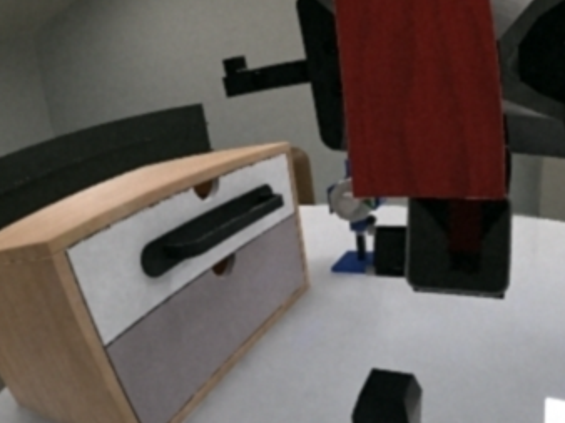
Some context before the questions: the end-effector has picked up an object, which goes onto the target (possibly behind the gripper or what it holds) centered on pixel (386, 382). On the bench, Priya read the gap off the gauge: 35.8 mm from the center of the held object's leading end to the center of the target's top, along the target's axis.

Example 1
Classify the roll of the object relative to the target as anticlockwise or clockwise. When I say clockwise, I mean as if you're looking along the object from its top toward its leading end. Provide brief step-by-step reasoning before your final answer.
Across its leading end, its midline runs from [384, 191] to [497, 192]
Matched to the target, that would run from [386, 190] to [497, 192]
So it's rolled about 8° anticlockwise
Answer: Anticlockwise
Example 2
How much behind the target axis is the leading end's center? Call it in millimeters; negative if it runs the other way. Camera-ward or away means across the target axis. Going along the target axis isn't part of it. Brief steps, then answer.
Leading end at [440, 190], target at [386, 382]
Gap along the axis ≈ 35.8 mm
Pushed straight on, it lands at [437, 365]
Its miss has a component of 18.0 px away from the viewer
Scale that way ≈ 3.0 px/mm
Offset = 18.0 / 3.0 = 6.0 mm
Answer: +6.0
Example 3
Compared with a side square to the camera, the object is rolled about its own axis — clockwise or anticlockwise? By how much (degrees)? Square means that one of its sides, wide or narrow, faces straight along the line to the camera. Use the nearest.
Clockwise, 5 degrees
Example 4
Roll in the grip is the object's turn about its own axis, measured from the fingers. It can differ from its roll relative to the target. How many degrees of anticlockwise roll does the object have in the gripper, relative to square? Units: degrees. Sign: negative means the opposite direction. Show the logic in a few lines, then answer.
Across its leading end, its midline runs from [384, 191] to [497, 192]
Square in the fingers, that would run from [384, 191] to [497, 192]
So it's rolled about 0°
Answer: 0
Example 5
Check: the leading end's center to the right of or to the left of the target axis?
Right
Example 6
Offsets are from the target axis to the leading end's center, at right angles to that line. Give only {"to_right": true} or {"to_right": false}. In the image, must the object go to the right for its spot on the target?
{"to_right": false}
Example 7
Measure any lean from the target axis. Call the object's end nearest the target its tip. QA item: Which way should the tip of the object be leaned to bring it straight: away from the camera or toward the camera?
The tip should be leaned 10° away from the camera.
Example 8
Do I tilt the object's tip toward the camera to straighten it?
No.
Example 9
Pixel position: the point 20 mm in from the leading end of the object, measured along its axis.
[432, 75]
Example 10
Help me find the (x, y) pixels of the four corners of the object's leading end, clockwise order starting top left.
[351, 199], [403, 186], [493, 188], [505, 200]
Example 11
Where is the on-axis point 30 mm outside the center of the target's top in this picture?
[379, 234]
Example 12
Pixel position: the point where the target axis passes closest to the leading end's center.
[377, 199]
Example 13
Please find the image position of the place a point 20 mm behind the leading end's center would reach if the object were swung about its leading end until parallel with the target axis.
[434, 72]
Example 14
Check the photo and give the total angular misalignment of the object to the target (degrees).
10 degrees
